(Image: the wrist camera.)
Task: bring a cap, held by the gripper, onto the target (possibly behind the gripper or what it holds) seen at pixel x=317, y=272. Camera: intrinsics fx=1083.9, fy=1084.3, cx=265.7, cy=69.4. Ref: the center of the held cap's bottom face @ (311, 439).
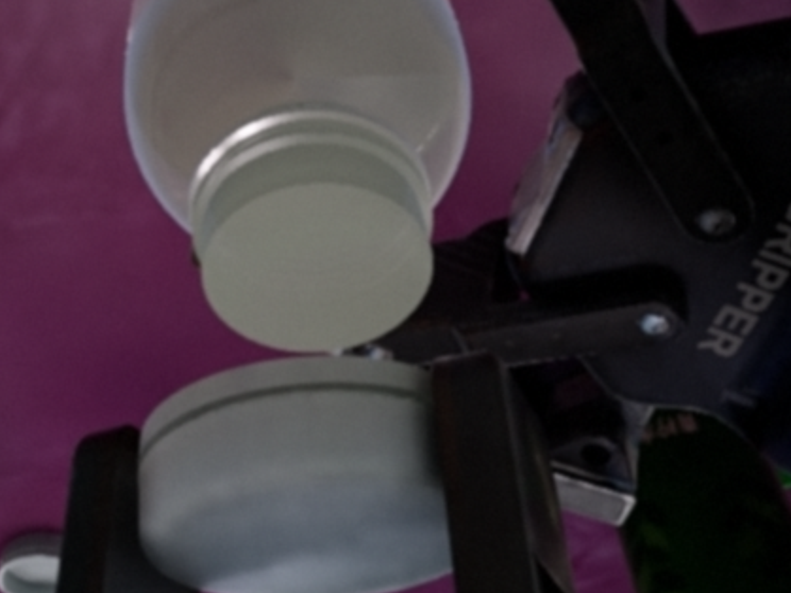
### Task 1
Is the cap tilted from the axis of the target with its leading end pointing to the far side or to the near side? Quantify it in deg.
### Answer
near side, 13°
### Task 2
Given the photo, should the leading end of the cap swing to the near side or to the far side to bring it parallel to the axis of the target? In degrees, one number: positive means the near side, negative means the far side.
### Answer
-13
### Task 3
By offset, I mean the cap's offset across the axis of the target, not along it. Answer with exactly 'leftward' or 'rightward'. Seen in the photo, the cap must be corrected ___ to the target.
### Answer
rightward
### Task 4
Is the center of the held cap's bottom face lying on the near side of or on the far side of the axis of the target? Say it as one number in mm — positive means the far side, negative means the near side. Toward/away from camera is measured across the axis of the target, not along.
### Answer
-12.0
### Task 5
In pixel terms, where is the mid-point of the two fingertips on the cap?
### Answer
(307, 416)
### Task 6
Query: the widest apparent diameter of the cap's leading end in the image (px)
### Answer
343 px
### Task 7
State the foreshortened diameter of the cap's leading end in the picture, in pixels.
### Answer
150 px
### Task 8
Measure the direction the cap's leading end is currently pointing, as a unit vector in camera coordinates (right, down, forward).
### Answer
[-0.04, -0.73, 0.69]
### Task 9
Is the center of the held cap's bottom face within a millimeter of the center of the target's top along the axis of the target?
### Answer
no
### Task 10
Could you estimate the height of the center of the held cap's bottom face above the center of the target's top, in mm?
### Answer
38.9 mm
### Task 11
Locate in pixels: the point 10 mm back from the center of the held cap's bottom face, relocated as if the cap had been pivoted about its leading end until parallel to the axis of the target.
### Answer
(317, 517)
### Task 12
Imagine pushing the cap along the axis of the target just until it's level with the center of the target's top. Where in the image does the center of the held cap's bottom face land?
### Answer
(294, 214)
